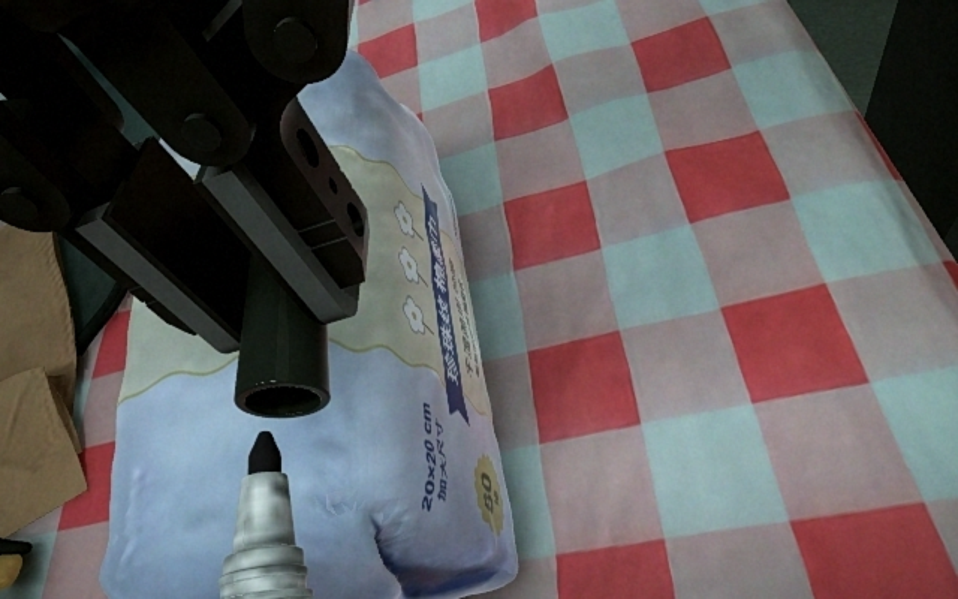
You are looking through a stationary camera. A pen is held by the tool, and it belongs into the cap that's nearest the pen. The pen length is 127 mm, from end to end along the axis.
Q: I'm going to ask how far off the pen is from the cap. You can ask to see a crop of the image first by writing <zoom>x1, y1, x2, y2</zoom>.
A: <zoom>70, 249, 420, 599</zoom>
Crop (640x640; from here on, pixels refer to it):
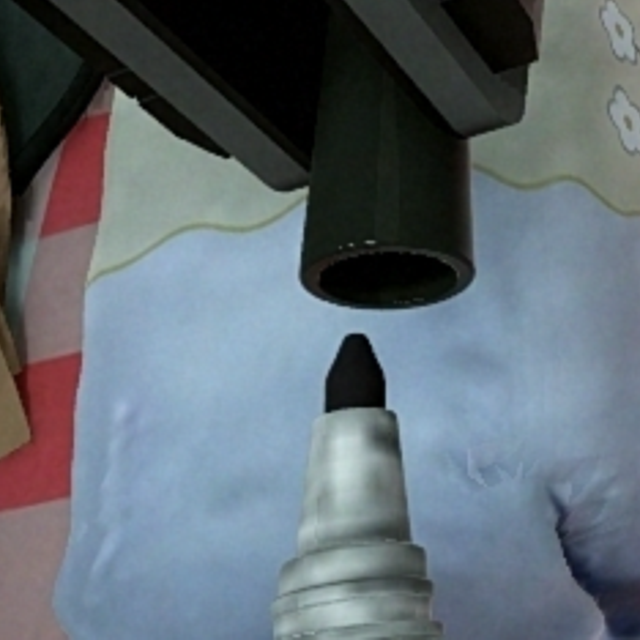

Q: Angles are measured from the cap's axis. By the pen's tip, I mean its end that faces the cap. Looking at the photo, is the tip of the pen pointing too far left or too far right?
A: It's pointing too far left.

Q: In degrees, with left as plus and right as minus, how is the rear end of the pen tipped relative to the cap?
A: -2°

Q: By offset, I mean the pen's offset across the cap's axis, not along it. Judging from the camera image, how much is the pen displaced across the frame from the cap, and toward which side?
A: 2.8 mm toward the left

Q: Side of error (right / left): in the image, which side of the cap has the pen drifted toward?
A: Left

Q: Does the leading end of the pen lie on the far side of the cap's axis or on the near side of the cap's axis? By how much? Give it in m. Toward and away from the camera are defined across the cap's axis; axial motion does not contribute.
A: 0.0037 m to the near side

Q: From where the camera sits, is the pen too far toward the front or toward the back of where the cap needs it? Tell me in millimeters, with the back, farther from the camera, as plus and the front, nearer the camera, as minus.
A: -3.7 mm
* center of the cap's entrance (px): (389, 279)
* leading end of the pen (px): (355, 335)
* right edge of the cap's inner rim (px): (457, 278)
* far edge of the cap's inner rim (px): (387, 304)
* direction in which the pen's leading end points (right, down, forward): [-0.16, -0.86, 0.48]
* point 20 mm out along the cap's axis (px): (383, 492)
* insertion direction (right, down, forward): [-0.14, -0.85, 0.51]
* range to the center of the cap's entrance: 11.6 cm

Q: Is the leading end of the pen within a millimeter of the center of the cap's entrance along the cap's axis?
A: no
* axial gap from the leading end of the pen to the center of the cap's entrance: 0.0069 m
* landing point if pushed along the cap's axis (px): (358, 264)
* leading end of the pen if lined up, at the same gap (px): (387, 348)
